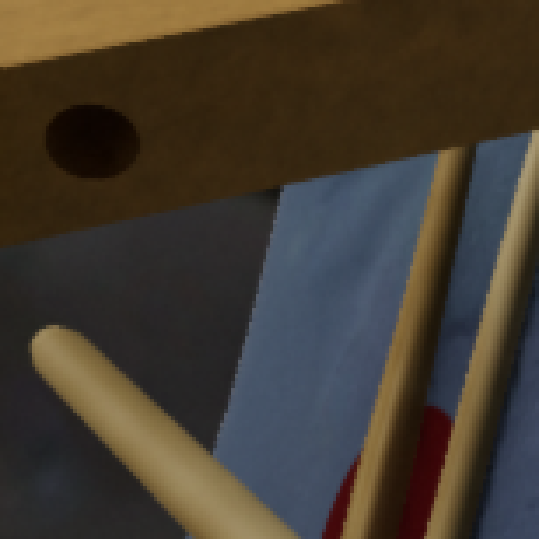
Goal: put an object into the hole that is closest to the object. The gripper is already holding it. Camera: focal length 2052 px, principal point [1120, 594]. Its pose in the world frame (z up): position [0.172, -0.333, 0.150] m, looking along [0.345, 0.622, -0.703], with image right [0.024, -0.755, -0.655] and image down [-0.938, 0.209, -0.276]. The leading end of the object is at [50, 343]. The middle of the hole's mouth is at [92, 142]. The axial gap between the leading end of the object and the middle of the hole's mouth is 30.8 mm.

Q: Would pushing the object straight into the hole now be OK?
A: Not yet. Swing the object's rear end 24 degrees left, pivoting on its leading end. Move the object 5 mm right and 2 mm to the far side. Then guide it straight in.

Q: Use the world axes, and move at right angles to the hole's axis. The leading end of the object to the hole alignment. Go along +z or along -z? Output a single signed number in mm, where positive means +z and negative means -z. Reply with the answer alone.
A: -5

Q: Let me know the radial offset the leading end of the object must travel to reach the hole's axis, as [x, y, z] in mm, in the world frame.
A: [0.3, -0.4, -5.3]

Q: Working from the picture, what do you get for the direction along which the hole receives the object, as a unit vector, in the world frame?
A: [0.83, 0.56, 0.00]

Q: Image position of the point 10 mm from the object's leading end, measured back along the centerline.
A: [126, 419]

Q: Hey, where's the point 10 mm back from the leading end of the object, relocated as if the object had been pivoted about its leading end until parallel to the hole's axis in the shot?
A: [60, 430]

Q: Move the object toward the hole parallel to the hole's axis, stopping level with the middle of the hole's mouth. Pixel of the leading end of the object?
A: [23, 119]

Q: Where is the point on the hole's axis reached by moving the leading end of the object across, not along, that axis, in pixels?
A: [127, 365]
